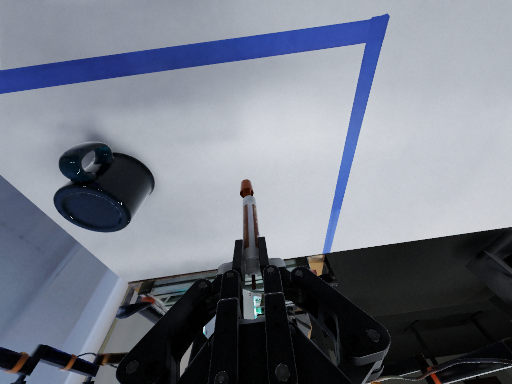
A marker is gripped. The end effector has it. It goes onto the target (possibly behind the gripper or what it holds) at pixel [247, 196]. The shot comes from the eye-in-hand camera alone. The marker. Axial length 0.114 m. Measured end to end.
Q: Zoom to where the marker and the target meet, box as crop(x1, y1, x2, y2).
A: crop(190, 150, 290, 250)
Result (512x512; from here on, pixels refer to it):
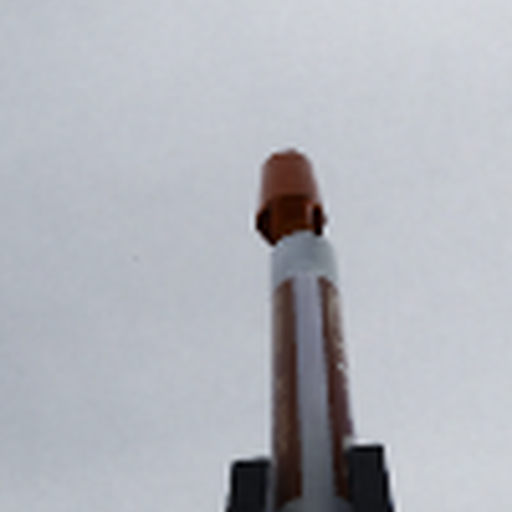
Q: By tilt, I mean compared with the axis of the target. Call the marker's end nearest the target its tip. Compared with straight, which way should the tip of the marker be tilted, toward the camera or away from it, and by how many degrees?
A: Toward the camera, 4°
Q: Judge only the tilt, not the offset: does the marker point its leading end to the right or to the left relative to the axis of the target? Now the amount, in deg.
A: Right, 1°
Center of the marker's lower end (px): (303, 259)
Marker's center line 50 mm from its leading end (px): (311, 401)
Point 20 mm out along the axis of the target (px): (296, 288)
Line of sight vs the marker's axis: 36°
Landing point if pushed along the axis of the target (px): (302, 251)
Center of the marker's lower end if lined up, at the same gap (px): (292, 243)
